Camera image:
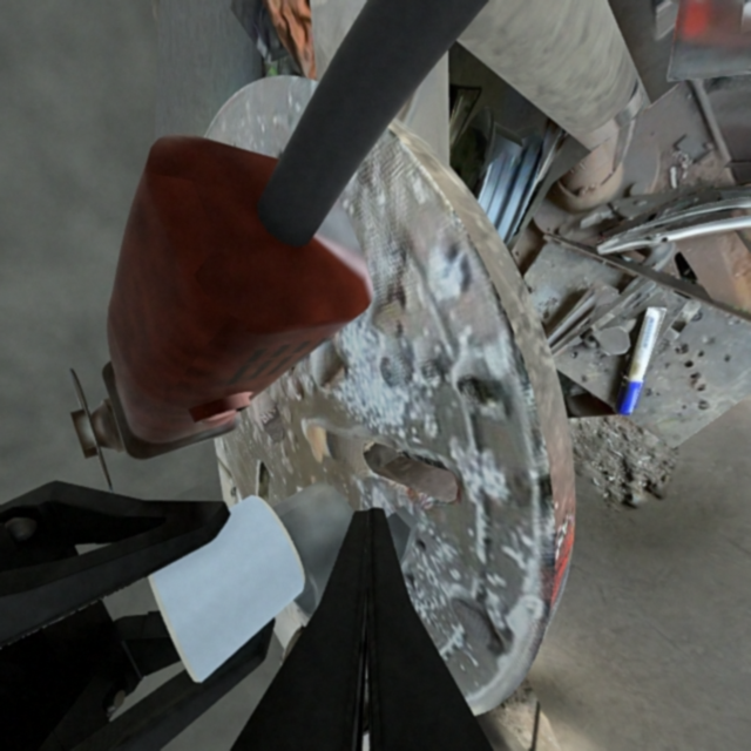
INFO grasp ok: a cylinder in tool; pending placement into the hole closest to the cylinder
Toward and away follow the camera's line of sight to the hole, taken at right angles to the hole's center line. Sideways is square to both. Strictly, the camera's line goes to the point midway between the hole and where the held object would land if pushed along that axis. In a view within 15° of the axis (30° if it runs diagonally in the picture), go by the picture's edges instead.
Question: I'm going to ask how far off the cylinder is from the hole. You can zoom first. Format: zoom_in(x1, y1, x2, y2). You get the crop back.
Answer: zoom_in(130, 330, 420, 620)
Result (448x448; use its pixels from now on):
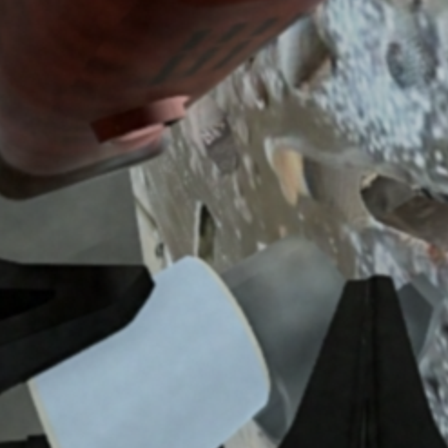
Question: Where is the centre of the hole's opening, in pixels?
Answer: (243, 362)
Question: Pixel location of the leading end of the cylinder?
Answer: (228, 324)
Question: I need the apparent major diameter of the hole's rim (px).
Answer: 165 px
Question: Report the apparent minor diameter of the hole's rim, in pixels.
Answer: 40 px
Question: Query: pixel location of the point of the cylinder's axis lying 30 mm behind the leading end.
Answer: (74, 436)
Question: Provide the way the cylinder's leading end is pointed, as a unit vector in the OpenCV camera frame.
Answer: [0.70, -0.32, 0.64]
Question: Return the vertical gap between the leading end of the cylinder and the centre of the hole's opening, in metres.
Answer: 0.0016 m
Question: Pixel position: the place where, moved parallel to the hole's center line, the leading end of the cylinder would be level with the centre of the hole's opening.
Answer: (235, 319)
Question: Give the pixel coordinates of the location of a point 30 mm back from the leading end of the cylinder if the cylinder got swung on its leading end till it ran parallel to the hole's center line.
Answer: (71, 427)
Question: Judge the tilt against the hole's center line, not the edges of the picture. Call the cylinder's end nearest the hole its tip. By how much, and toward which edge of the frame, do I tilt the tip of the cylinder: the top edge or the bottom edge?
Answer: 3° toward the bottom edge
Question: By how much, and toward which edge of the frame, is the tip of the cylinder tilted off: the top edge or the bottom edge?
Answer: 3° toward the top edge
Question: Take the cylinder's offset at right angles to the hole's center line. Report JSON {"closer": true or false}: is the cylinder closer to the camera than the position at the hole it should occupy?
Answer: {"closer": true}
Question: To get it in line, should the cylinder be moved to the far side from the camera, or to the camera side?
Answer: To the far side from the camera, 9.8 mm.
